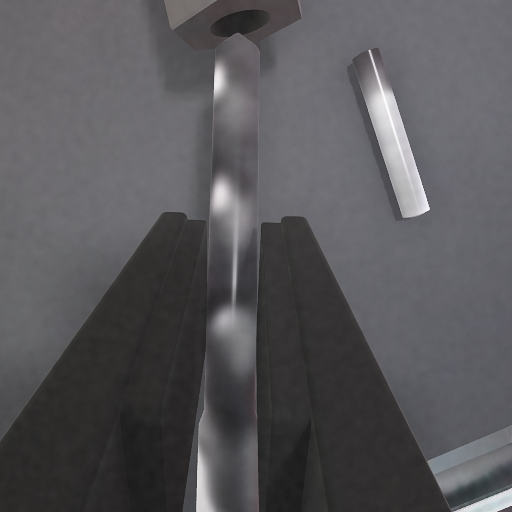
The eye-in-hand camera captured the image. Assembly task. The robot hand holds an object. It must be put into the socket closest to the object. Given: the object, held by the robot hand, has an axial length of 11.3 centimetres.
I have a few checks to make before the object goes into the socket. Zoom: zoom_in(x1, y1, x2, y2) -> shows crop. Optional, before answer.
zoom_in(80, 0, 340, 260)
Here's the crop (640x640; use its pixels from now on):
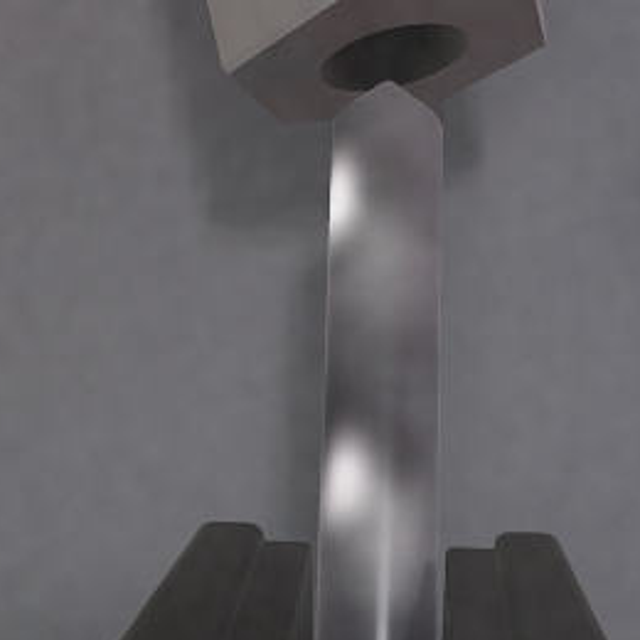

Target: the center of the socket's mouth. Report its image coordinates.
(394, 59)

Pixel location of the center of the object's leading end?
(388, 84)

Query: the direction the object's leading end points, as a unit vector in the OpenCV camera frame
[0.02, -0.99, 0.11]

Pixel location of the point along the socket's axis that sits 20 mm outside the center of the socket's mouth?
(450, 324)

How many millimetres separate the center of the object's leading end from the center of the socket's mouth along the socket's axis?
2.8 mm

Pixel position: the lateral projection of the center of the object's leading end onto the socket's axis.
(402, 96)

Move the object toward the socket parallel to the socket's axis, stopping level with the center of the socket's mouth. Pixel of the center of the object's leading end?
(380, 45)

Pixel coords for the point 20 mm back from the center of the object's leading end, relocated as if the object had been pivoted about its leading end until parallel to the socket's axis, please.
(447, 357)

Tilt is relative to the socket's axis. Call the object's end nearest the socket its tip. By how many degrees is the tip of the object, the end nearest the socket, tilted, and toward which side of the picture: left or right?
12° to the right

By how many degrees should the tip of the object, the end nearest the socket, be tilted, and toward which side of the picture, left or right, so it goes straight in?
12° to the left

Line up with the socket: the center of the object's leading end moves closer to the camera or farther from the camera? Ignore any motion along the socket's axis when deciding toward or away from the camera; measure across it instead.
Farther

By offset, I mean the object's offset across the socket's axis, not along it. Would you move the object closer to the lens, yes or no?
No

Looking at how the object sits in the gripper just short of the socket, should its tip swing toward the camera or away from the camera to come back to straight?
Its tip should swing 14° toward the camera.

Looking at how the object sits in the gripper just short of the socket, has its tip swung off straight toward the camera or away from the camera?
Its tip has swung 14° away from the camera.
